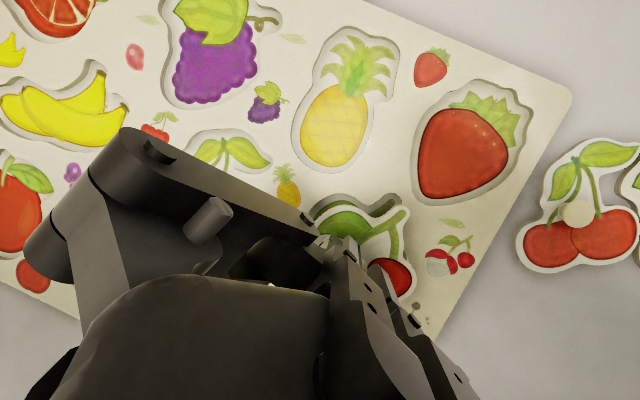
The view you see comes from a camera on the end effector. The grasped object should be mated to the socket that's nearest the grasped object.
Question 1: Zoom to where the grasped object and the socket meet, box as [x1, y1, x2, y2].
[230, 80, 480, 330]
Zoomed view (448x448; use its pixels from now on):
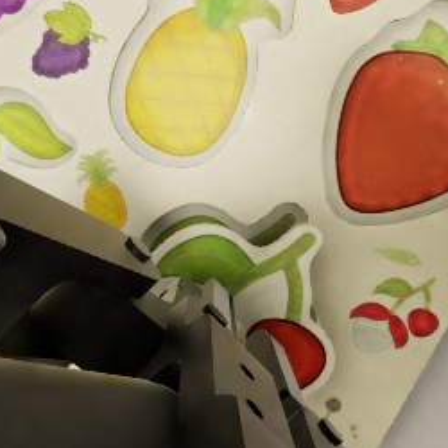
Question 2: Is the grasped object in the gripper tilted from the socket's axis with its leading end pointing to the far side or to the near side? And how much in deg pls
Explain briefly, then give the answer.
If it were straight, the grasped object would be seen about 20° from end-on
It's seen about 20° from end-on
Its tail end leans 20 - 20 = 0°
Answer: 0°
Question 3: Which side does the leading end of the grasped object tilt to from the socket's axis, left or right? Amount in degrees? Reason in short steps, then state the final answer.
Leading end at [208, 327]
10 mm back along its center line: [207, 341]
If it were straight, that would be at [208, 341]
The difference has a component of 0.7 px left
At about 3.94 px/mm, that's 0.7 / 3.94 = 0.2 mm
Its tail end leans asin(0.2 / 10) = 1° that way, so its leading end points right
Answer: Right, 1°
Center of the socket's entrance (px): [199, 306]
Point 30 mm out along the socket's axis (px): [195, 345]
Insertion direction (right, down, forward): [0.10, -0.14, 0.99]
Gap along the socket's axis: 8.5 mm
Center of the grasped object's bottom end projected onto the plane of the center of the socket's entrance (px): [209, 317]
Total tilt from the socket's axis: 1°
